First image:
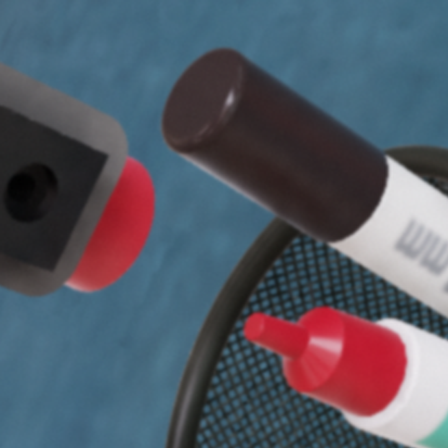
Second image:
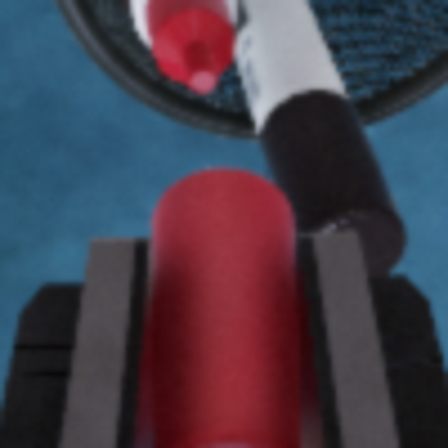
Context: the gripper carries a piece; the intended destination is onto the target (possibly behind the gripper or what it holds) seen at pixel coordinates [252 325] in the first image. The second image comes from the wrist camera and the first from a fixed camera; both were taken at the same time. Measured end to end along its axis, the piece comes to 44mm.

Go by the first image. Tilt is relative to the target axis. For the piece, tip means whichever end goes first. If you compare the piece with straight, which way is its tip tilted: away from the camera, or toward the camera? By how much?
Away from the camera, 8 degrees
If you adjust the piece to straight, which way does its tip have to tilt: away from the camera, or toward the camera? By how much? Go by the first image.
Toward the camera, 8 degrees
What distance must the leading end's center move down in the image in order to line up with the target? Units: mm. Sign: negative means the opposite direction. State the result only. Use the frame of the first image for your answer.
5.2
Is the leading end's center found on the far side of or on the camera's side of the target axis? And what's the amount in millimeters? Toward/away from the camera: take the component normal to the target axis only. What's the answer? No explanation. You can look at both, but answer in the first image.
Camera's side, 2.5 mm
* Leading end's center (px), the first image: [105, 224]
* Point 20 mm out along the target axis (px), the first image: [130, 278]
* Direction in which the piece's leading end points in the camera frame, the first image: [0.61, 0.30, 0.73]
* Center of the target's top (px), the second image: [204, 82]
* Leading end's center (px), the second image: [222, 225]
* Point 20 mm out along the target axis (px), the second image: [228, 155]
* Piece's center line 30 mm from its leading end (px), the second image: [226, 391]
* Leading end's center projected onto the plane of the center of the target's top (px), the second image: [190, 116]
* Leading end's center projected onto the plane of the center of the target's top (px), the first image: [277, 293]
